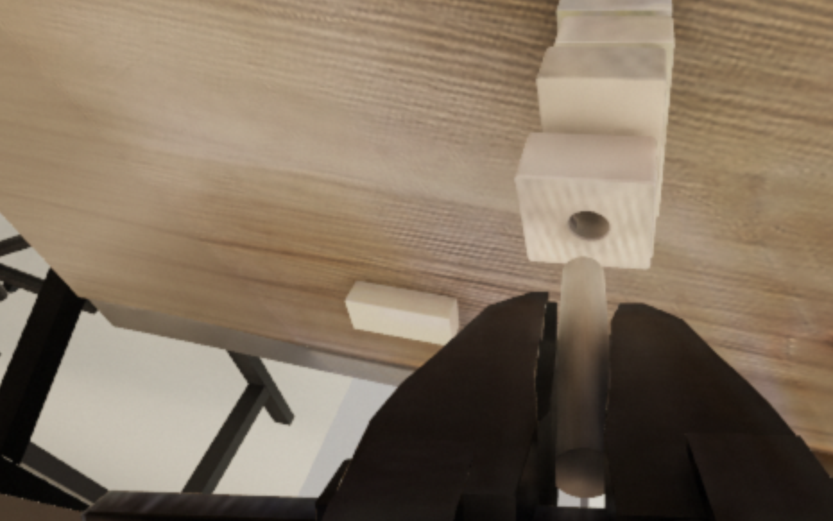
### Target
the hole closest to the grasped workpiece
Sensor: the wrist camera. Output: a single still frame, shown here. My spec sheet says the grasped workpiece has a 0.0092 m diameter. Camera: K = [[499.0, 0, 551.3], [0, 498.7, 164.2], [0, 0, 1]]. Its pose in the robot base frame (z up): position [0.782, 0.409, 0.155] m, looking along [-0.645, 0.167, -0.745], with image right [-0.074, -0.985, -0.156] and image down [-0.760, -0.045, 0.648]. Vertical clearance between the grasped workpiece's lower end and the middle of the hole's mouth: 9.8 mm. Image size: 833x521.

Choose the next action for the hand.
Swing the grasped workpiece's back end 4° to the left and 21° further from the camera, pivoting on its leading end. Move the grasped workpiece 4.5 mm nearer to the camera. Then guide it straight in.
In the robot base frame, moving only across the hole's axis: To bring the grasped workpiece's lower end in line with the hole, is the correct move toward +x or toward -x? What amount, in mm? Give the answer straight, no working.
4.5 mm +x
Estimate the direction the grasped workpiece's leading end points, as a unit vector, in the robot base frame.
[-0.34, 0.12, -0.93]
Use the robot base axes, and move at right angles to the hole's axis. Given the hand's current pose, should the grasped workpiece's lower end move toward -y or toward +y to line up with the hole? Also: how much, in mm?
0.3 mm -y
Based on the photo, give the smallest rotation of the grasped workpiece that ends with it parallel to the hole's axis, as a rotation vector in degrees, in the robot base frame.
[-7, -20, 0]
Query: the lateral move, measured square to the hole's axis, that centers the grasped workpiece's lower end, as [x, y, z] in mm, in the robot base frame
[4.5, -0.3, 0.0]
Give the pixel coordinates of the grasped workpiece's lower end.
[583, 273]
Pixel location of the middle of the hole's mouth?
[588, 227]
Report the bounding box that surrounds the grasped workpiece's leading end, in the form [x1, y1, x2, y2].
[562, 255, 604, 291]
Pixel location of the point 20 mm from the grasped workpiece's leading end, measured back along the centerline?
[583, 334]
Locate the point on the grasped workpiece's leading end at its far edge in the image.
[581, 291]
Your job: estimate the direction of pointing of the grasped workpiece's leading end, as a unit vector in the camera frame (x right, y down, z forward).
[0.06, -0.35, 0.94]
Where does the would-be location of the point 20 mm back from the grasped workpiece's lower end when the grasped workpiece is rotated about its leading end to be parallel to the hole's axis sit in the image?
[571, 358]
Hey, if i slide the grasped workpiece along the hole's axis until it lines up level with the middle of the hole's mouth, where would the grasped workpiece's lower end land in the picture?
[587, 240]
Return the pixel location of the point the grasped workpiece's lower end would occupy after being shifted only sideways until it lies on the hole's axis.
[583, 261]
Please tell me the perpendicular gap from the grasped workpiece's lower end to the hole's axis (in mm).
4.5
